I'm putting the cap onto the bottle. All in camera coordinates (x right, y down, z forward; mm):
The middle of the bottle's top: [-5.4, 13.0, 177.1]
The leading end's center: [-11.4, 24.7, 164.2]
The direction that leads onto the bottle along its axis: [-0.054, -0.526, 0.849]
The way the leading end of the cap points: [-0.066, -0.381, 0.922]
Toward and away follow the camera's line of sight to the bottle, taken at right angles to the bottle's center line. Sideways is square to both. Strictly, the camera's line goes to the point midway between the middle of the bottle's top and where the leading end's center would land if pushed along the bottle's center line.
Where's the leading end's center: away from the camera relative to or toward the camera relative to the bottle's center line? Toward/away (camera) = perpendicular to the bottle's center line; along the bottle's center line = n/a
Away

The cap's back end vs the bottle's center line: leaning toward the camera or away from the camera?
Toward

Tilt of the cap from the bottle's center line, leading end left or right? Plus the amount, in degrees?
Left, 1°

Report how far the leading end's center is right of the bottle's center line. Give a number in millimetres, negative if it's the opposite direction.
-6.9
